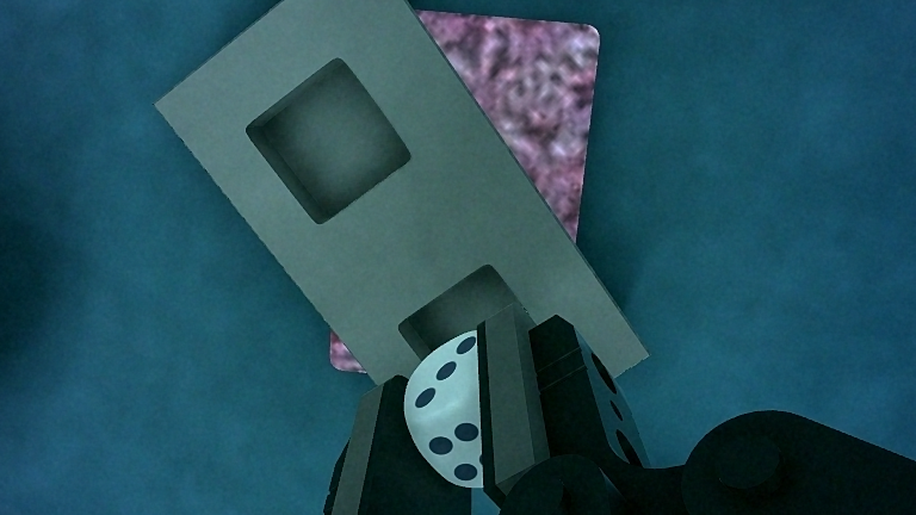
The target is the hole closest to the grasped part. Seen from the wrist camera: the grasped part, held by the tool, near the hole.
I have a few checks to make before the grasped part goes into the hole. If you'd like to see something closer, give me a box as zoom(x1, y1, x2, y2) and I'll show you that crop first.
zoom(350, 190, 650, 490)
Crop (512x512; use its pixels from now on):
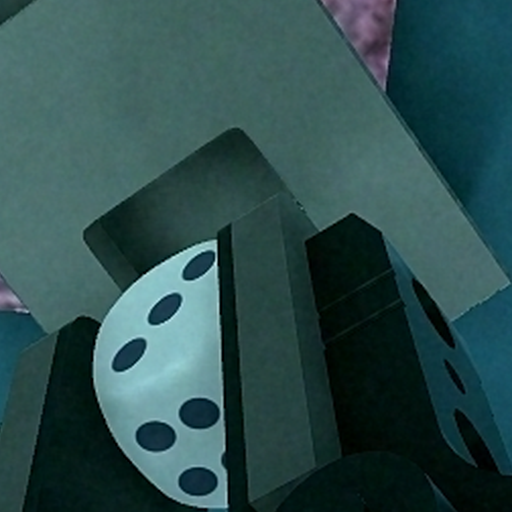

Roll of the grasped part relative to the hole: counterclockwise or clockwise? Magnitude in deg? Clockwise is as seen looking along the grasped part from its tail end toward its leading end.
0°

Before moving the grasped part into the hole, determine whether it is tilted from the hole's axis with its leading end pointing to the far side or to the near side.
Near side

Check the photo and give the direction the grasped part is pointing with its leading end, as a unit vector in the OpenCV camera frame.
[-0.01, -0.44, 0.90]

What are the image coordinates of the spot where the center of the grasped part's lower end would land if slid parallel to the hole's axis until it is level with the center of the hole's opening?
(212, 252)

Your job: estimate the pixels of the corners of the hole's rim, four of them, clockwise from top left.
(76, 233), (239, 120), (351, 275), (191, 381)

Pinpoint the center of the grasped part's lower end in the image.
(215, 313)

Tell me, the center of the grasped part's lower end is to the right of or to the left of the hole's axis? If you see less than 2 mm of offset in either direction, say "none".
none

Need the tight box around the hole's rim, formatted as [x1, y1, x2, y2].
[76, 120, 351, 381]

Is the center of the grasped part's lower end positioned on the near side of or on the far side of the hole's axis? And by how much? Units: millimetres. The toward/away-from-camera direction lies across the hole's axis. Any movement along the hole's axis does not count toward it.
0 mm

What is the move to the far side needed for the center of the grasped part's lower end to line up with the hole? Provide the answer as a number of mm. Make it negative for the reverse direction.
0

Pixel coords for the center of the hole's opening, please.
(214, 254)

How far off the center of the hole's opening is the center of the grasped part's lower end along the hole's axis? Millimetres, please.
18 mm

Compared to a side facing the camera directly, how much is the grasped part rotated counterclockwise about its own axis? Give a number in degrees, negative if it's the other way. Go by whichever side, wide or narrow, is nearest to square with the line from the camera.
+31
